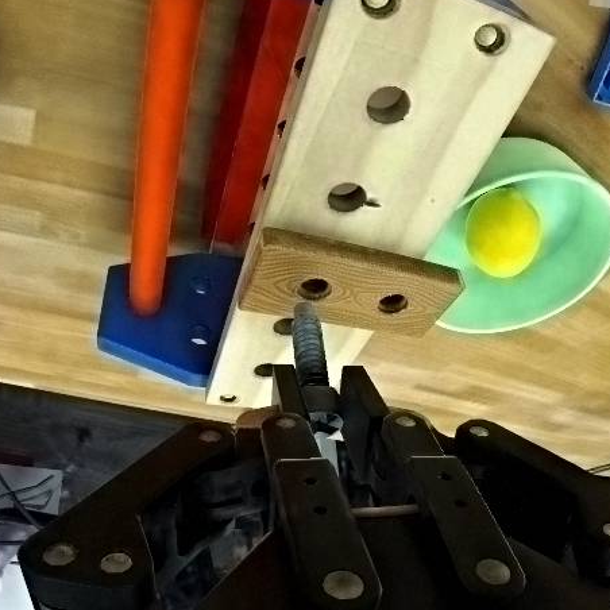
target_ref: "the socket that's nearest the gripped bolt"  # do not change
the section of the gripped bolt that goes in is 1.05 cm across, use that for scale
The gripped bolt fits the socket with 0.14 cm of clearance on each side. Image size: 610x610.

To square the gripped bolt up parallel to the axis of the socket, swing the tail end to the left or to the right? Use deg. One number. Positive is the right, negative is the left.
-1
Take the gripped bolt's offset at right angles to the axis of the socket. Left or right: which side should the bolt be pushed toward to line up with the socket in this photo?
right
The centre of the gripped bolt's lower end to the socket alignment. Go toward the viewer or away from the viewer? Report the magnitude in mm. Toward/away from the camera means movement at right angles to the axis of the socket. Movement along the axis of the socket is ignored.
Away, 2.1 mm
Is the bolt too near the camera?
Yes
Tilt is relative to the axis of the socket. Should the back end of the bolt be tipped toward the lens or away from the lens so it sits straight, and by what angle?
Away from the lens, 6°
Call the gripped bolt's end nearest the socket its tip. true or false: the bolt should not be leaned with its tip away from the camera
true
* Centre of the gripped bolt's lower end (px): (303, 309)
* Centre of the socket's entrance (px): (314, 290)
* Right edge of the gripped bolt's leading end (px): (314, 307)
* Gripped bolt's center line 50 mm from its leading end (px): (317, 420)
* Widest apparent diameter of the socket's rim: 33 px
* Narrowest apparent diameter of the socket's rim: 21 px
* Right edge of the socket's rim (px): (331, 288)
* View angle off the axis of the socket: 51°
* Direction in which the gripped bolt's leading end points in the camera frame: [0.01, -0.80, 0.60]
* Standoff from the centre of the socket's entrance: 10.3 mm
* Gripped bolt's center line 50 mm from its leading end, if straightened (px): (316, 428)
